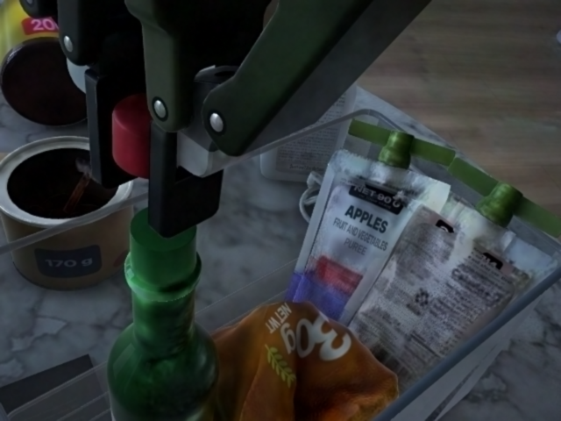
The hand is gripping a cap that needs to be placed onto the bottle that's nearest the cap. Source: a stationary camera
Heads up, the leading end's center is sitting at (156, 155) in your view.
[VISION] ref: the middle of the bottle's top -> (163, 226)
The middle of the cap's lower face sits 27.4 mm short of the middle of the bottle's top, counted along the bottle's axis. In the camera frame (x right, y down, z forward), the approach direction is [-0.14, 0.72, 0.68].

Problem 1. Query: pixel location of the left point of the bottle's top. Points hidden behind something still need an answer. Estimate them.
(129, 226)
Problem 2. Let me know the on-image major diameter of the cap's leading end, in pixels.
86 px
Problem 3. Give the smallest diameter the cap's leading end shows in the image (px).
48 px
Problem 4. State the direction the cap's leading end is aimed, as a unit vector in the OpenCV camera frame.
[-0.19, 0.75, 0.63]
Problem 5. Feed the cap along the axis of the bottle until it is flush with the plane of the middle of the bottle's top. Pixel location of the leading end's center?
(156, 221)
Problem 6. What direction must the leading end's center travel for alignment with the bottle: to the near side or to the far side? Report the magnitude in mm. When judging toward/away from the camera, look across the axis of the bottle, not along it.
near side, 2.1 mm
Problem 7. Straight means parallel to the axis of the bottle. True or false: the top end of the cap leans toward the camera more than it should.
False
